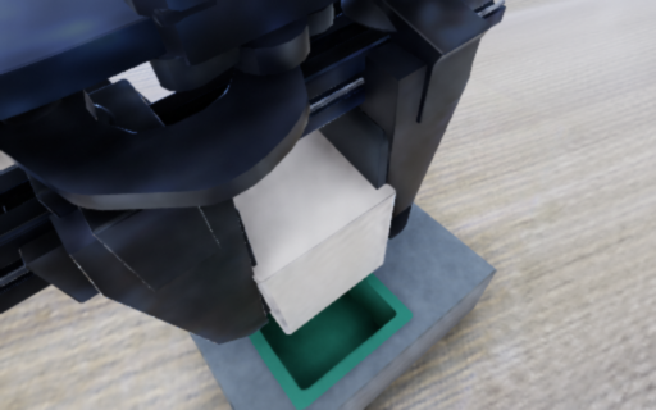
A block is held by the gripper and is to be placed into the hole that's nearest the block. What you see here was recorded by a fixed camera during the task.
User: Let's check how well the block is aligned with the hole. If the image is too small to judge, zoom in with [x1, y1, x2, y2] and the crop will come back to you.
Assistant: [160, 90, 480, 410]
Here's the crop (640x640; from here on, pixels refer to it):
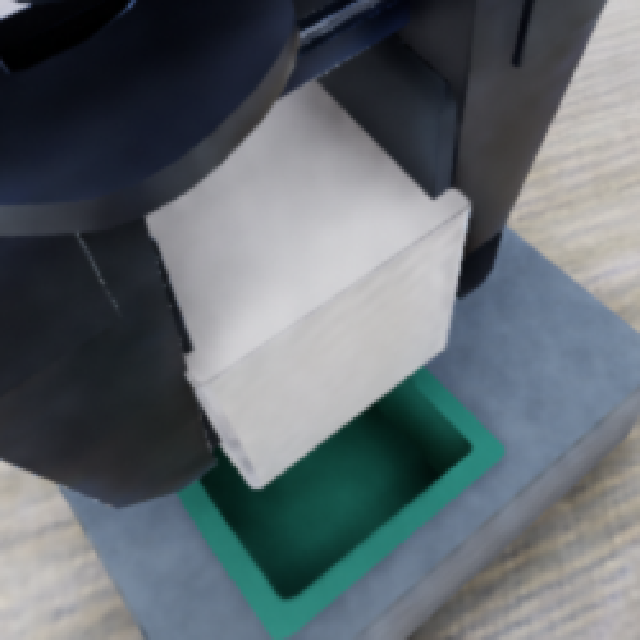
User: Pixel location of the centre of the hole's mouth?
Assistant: (313, 434)
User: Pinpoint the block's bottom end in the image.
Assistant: (285, 331)
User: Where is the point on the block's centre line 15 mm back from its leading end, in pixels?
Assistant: (273, 269)
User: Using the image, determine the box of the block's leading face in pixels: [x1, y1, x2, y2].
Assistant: [126, 201, 449, 496]
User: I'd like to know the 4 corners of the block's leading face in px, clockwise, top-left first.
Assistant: (126, 317), (310, 201), (449, 346), (252, 496)
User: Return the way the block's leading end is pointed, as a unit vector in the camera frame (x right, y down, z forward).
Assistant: [0.03, 0.57, 0.82]
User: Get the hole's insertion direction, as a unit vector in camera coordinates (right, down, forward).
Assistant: [0.02, 0.64, 0.77]
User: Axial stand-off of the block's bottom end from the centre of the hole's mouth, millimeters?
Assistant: 14.8 mm
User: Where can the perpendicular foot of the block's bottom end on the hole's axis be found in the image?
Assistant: (308, 381)
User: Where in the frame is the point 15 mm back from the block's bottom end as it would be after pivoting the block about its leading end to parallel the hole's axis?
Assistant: (275, 259)
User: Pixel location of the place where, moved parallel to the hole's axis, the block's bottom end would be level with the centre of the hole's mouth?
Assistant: (292, 387)
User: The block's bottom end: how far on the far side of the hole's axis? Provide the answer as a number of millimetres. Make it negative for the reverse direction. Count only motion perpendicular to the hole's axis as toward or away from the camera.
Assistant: +7.5
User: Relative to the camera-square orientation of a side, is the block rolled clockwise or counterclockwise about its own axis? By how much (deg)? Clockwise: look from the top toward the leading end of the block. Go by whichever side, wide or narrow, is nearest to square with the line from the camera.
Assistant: counterclockwise, 26.6°
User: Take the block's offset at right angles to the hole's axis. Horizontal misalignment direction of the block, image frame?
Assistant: left
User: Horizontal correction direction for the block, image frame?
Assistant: right
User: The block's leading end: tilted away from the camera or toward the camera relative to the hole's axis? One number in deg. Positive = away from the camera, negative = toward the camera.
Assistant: +4.9
